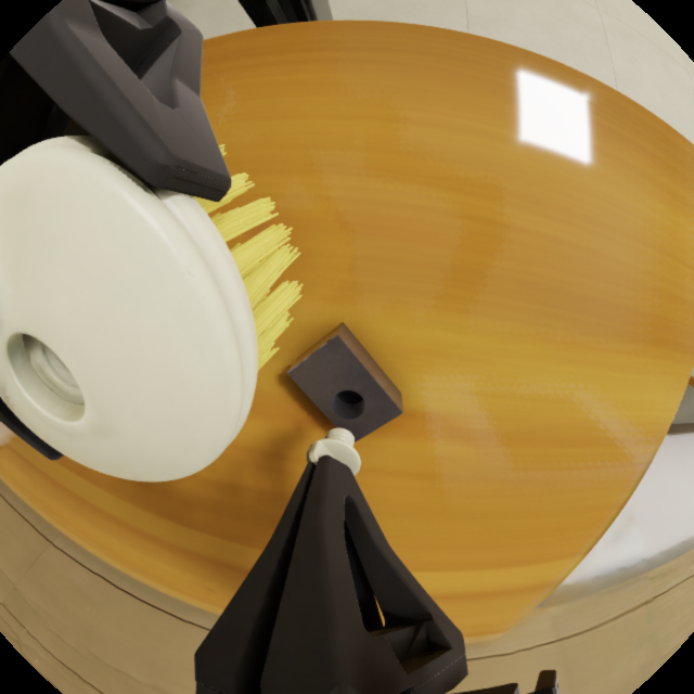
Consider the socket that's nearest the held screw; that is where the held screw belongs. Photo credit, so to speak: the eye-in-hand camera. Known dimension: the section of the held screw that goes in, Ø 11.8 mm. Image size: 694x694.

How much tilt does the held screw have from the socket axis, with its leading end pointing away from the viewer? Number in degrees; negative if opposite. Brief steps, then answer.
Leading end at (341, 437)
10 mm back along its center line: (336, 452)
If it were straight, that would be at (337, 452)
The difference has a component of 0.2 px away from the viewer
At about 2.01 px/mm, that's 0.2 / 2.01 = 0.1 mm
Its tail end leans asin(0.1 / 10) = 1° that way, so its leading end points toward the viewer
Final answer: -1
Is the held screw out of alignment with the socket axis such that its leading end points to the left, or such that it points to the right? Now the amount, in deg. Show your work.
Leading end at (341, 437)
10 mm back along its center line: (336, 452)
If it were straight, that would be at (337, 452)
The difference has a component of 1.6 px to the left
At about 2.65 px/mm, that's 1.6 / 2.65 = 0.6 mm
Its tail end leans asin(0.6 / 10) = 3° that way, so its leading end points to the right
Final answer: right, 3 degrees
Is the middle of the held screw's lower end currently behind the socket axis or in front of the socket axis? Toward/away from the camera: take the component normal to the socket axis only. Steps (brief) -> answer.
Leading end at (341, 437), socket at (348, 405)
Gap along the axis ≈ 17.0 mm
Pushed straight in, it lands at (345, 415)
Its miss has a component of 11.1 px away from the viewer
Scale that way ≈ 1.9 px/mm
Offset = 11.1 / 1.9 = 5.8 mm
Final answer: behind
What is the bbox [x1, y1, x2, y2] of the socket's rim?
[331, 390, 364, 419]
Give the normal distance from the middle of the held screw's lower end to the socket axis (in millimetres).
5.9 mm
